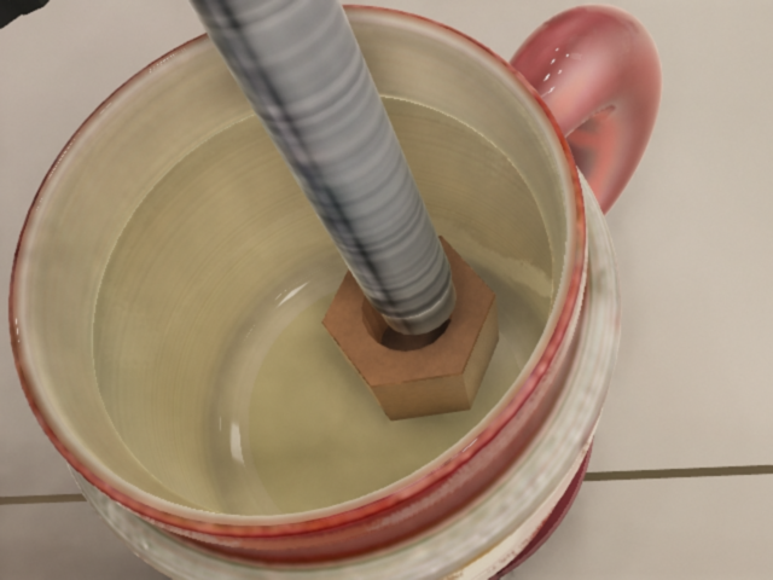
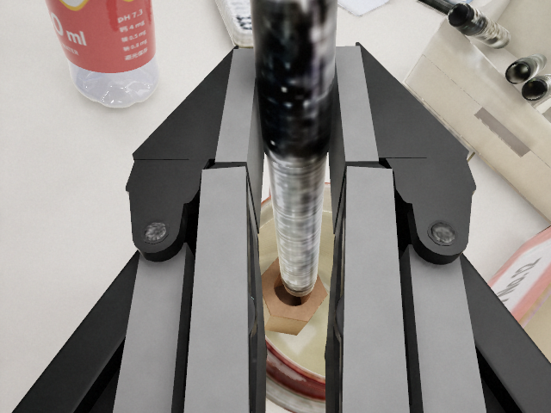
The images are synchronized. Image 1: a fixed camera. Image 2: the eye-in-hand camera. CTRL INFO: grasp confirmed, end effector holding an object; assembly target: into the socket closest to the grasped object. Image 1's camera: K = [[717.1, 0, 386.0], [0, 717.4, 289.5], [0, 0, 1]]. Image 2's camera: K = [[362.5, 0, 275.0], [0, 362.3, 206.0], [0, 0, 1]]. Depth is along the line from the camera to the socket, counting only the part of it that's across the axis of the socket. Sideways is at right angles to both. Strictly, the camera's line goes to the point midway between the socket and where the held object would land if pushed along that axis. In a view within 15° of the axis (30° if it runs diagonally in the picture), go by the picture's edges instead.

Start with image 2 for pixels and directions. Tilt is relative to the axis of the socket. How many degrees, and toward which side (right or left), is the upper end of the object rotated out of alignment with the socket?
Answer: 12° to the left
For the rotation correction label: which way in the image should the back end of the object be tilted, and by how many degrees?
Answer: Right, 12°
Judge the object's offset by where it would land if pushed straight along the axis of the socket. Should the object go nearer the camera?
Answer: Yes
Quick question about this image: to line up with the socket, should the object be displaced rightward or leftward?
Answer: It should be displaced leftward.
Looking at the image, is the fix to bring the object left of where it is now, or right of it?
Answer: The fix is to bring it left.
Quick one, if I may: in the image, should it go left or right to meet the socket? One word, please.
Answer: left
